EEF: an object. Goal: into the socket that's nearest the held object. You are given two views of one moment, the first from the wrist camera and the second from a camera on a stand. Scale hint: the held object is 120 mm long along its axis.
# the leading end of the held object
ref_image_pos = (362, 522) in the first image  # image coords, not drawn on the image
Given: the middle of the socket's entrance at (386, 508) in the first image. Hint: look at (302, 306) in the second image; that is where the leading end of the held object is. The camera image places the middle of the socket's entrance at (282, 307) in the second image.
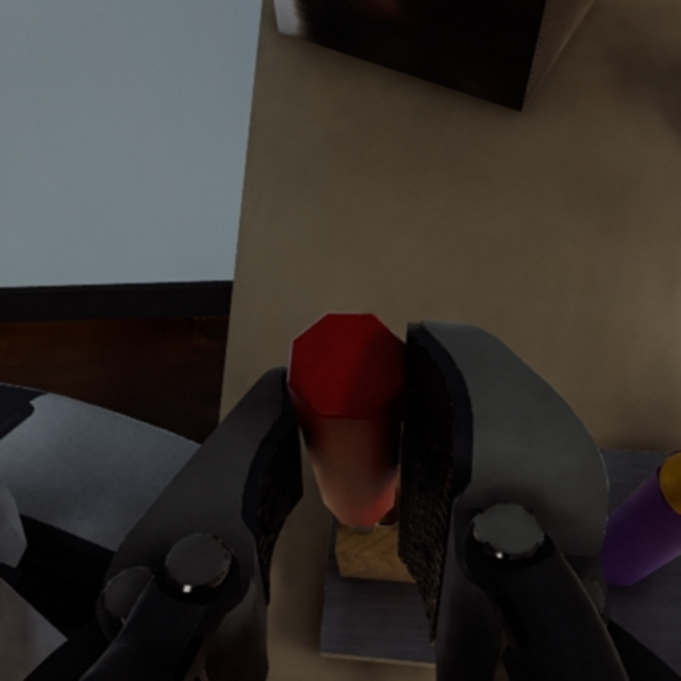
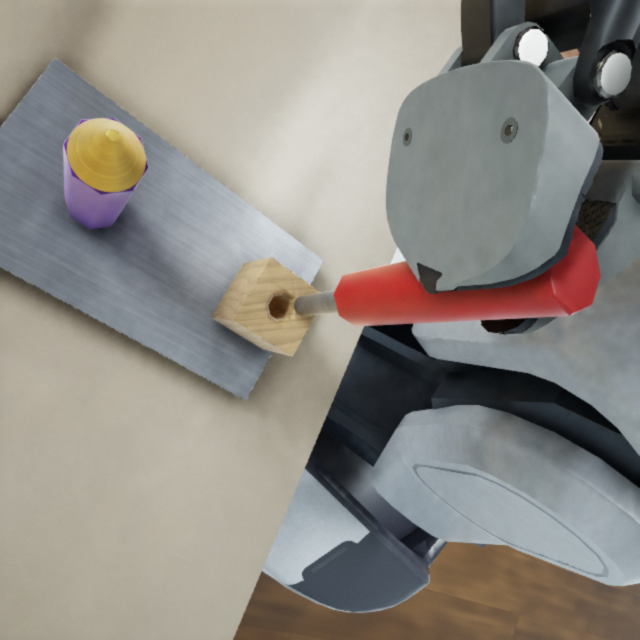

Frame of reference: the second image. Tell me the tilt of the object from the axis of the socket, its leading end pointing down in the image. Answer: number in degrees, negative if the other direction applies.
4
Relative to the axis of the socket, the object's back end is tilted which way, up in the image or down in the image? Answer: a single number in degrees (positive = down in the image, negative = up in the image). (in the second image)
-4
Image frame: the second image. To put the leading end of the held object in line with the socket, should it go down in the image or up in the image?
down
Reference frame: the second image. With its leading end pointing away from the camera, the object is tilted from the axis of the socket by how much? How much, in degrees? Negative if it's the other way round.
-2
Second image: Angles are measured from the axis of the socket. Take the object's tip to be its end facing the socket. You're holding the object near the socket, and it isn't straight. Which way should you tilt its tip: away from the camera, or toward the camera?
away
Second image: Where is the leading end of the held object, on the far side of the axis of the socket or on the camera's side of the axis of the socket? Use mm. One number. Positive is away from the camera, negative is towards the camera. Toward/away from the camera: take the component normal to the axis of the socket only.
8.9
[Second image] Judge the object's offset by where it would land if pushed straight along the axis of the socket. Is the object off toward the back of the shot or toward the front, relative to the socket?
Toward the back
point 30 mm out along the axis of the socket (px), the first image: (387, 475)
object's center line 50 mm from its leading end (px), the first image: (358, 480)
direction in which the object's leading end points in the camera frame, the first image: [0.05, 0.45, 0.89]
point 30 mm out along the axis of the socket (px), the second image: (315, 308)
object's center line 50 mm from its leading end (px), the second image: (372, 296)
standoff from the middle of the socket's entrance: 0.6 mm
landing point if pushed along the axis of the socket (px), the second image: (301, 306)
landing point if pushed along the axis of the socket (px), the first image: (362, 522)
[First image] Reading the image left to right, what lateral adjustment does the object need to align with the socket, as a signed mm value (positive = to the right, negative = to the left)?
+7.7 mm
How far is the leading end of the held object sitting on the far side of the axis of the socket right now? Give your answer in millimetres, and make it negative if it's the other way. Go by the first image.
-4.6
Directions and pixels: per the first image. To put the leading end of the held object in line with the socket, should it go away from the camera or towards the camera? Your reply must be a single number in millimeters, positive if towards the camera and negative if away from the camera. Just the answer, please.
-4.6
